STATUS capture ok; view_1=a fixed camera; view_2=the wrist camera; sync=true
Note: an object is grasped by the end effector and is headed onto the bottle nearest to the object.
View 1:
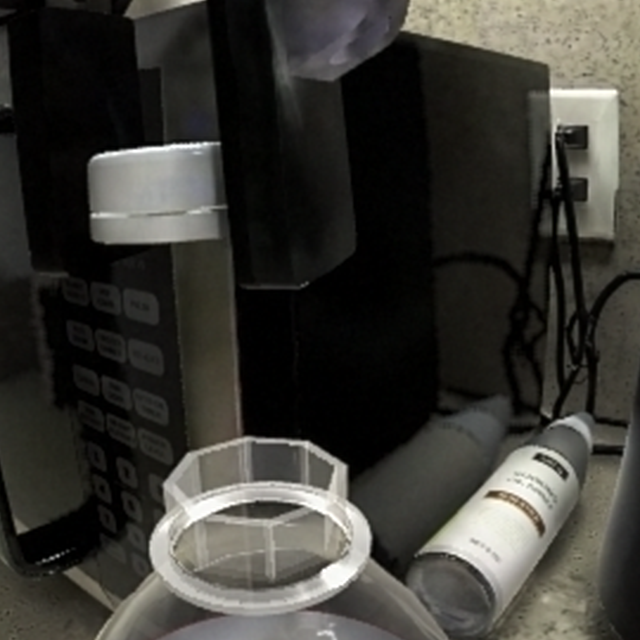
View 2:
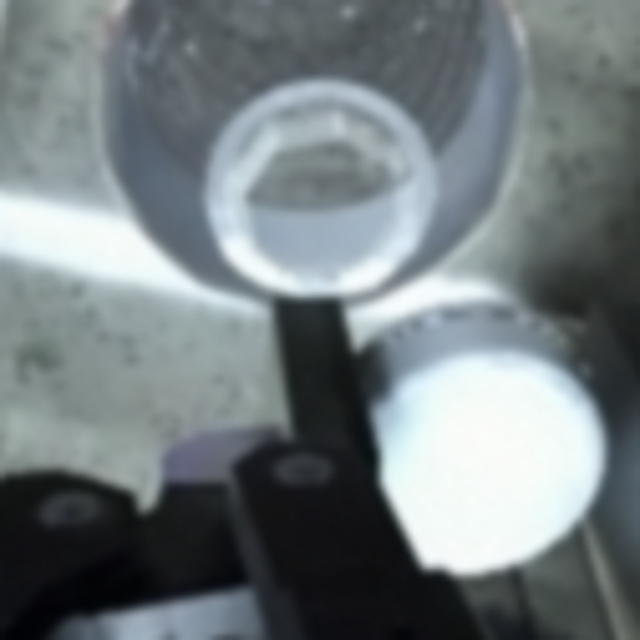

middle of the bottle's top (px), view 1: [255, 475]
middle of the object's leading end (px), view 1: [195, 231]
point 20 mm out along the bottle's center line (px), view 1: [246, 324]
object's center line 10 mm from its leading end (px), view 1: [189, 158]
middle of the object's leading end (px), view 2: [459, 413]
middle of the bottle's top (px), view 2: [323, 217]
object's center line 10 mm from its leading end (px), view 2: [476, 463]
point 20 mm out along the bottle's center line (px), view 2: [331, 282]
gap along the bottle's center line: 28.5 mm
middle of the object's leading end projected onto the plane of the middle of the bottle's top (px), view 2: [433, 306]
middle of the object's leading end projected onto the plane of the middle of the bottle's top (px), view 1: [209, 420]
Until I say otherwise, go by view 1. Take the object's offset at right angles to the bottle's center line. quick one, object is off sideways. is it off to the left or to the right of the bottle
to the left
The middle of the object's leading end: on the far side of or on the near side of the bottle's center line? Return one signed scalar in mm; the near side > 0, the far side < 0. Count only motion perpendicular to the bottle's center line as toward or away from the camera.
-17.1
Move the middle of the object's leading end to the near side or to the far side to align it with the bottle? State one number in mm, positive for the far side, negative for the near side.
-17.1
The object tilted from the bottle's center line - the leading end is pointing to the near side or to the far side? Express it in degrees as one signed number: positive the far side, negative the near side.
-4
